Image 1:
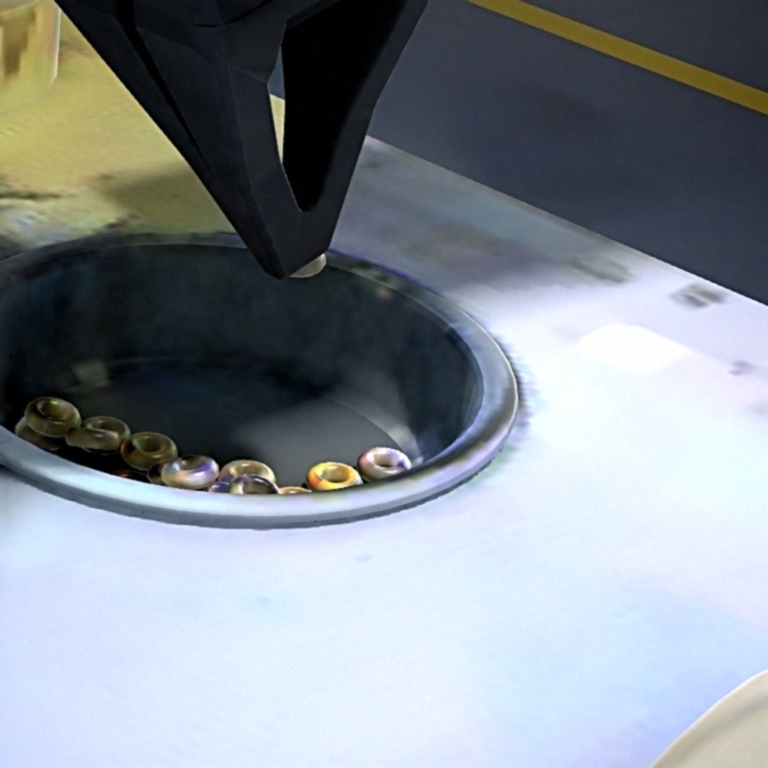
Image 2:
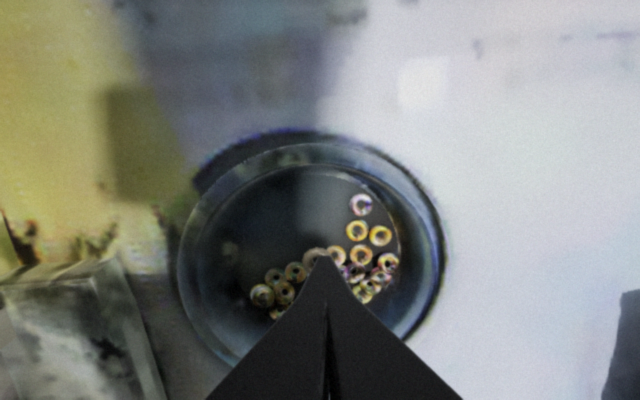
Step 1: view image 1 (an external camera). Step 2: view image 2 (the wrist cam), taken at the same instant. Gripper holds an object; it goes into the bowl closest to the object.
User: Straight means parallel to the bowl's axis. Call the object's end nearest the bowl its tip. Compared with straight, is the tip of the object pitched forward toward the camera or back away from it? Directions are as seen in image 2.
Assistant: The tip is pitched forward toward the camera.

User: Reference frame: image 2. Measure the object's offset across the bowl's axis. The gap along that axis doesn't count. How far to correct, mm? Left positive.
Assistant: 1.0 mm

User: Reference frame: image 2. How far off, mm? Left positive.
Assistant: -1.0 mm

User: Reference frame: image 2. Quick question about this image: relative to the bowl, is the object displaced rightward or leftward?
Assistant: It's displaced rightward.

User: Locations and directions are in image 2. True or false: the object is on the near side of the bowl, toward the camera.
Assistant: True

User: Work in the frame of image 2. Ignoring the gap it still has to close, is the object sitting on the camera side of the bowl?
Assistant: Yes
